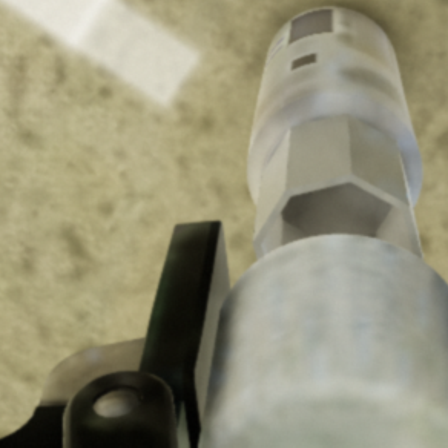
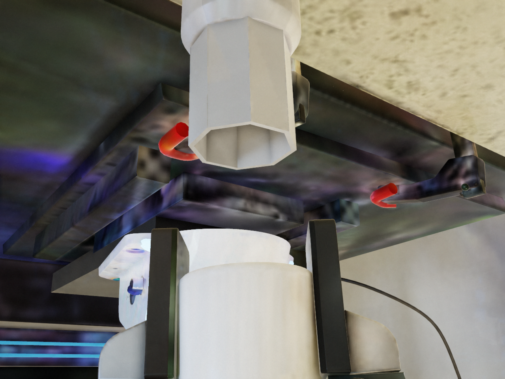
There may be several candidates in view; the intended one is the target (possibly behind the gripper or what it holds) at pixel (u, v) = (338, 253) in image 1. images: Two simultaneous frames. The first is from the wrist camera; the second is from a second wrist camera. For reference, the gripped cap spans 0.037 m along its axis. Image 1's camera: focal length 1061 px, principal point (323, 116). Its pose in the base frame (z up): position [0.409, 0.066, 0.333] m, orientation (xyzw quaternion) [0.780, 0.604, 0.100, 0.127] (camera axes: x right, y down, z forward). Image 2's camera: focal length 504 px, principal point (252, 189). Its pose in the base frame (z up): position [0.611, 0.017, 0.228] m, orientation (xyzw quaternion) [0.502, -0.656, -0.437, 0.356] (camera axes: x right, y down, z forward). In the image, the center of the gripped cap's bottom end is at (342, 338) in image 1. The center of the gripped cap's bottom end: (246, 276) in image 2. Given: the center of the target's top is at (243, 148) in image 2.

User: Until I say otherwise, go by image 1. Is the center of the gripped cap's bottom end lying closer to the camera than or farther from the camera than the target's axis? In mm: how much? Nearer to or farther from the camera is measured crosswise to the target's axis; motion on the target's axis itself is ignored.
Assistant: closer, 3.9 mm

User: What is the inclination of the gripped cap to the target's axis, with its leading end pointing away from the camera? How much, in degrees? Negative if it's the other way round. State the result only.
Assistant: -1

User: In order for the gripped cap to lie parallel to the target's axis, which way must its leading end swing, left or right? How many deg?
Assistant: left, 1°
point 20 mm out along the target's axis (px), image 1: (340, 310)
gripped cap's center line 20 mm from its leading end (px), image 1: (341, 424)
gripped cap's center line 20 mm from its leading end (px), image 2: (250, 357)
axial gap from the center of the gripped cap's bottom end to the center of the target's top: 35.0 mm
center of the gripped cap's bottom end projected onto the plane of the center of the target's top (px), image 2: (243, 154)
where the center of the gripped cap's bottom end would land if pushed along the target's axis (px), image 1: (338, 233)

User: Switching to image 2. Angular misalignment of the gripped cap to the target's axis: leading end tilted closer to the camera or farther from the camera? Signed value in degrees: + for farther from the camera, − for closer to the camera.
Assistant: 1
